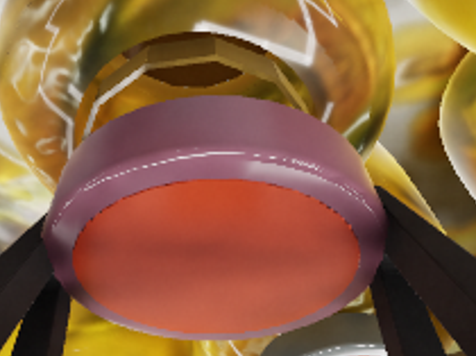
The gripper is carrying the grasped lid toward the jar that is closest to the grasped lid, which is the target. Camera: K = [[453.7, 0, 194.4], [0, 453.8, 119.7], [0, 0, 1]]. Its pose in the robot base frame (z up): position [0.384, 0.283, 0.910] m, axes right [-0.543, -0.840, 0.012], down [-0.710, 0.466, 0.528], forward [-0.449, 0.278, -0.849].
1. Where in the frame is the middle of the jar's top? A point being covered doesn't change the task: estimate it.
(198, 164)
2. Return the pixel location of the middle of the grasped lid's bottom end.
(213, 214)
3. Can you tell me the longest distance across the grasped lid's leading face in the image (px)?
314 px
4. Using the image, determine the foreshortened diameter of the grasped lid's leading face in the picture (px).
195 px
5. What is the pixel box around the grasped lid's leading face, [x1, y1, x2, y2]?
[57, 95, 371, 290]
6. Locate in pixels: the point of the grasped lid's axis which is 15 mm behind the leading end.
(215, 272)
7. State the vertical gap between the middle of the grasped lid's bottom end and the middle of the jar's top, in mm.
15.2 mm
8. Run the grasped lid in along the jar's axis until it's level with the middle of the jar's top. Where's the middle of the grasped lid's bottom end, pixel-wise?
(210, 174)
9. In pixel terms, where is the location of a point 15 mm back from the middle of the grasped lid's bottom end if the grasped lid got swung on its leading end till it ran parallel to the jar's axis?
(216, 265)
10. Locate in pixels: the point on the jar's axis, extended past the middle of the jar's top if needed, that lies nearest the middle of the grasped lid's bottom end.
(200, 204)
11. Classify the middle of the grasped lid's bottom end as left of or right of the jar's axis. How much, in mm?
Right, 3.0 mm
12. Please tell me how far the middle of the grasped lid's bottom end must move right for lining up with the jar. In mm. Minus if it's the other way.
-3.0
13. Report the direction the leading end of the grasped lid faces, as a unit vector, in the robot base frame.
[0.13, -0.10, -0.99]
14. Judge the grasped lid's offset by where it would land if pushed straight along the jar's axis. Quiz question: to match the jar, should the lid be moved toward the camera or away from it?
Toward it
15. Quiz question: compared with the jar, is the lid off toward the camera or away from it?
Away from it
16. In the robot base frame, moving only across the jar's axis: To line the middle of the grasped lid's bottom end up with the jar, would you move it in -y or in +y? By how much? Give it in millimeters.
+y, 1.0 mm
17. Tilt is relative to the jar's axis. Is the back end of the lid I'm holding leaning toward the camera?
No.
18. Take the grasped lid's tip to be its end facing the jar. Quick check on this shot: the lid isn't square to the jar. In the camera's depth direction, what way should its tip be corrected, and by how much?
Away from the camera, 9.5°
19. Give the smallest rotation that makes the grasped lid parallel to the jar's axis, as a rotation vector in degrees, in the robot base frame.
[6, 8, 0]
